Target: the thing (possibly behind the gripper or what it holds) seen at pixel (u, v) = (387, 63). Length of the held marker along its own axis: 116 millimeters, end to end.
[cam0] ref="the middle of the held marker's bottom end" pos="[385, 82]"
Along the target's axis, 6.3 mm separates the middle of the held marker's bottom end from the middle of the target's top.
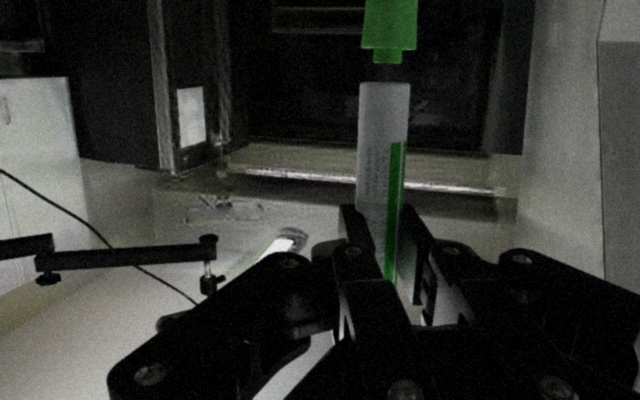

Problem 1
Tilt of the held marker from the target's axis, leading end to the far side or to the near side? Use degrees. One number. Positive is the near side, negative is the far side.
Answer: -1
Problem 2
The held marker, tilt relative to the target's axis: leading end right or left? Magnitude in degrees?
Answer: left, 1°
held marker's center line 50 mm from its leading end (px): [377, 222]
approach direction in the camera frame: [0.03, -0.95, -0.30]
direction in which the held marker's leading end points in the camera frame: [0.01, -0.96, -0.29]
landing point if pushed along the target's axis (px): [386, 63]
